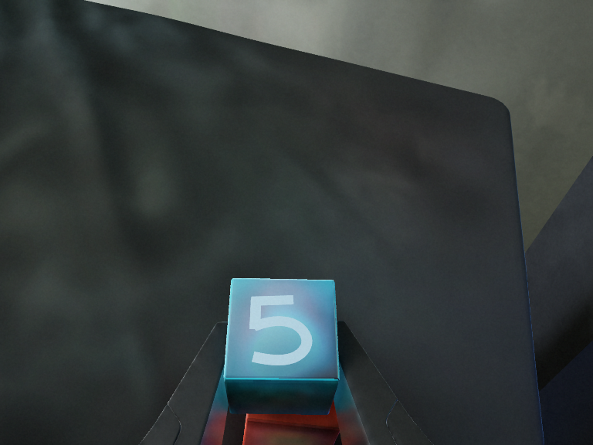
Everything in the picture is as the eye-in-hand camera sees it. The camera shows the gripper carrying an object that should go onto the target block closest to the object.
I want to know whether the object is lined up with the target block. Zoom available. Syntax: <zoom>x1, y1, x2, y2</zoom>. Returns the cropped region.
<zoom>170, 195, 420, 445</zoom>
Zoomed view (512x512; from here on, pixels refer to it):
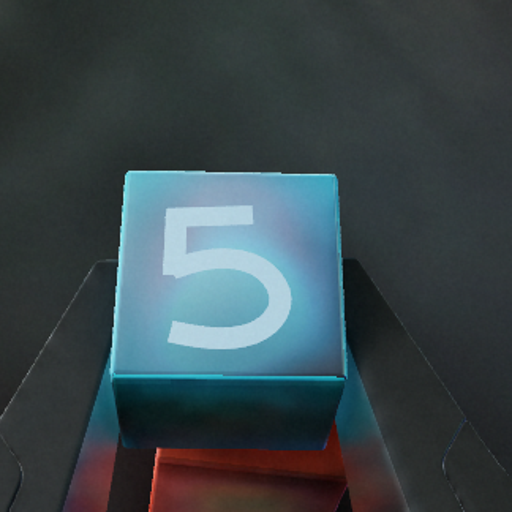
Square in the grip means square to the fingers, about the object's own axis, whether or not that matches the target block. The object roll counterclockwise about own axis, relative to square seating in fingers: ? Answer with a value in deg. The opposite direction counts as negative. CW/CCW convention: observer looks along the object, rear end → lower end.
-2
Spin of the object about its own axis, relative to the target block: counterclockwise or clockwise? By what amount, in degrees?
counterclockwise, 4 deg
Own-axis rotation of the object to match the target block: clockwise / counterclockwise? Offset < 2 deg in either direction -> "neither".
clockwise
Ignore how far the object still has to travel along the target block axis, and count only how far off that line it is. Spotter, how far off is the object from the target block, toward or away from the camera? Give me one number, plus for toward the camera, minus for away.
+1 mm
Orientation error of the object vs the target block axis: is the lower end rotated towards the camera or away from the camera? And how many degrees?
away, 7 deg
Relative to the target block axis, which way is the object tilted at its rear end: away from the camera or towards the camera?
towards
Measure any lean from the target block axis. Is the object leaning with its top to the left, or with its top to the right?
Top to the left
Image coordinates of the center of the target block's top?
(259, 379)
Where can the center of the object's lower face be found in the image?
(225, 352)
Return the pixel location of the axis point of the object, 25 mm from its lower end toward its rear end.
(229, 283)
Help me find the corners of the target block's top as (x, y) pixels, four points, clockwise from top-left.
(177, 285), (353, 307), (351, 483), (154, 460)
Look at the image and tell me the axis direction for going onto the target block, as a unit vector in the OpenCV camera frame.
[-0.12, 0.66, 0.74]
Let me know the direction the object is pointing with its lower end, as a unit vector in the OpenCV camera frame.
[-0.05, 0.59, 0.81]
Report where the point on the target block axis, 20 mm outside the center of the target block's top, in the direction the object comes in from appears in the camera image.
(276, 318)
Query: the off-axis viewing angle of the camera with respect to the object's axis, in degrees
21 deg
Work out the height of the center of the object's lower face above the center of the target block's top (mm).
9 mm
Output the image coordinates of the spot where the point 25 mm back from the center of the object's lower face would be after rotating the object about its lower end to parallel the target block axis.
(244, 267)
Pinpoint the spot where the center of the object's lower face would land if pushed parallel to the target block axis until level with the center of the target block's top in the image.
(220, 377)
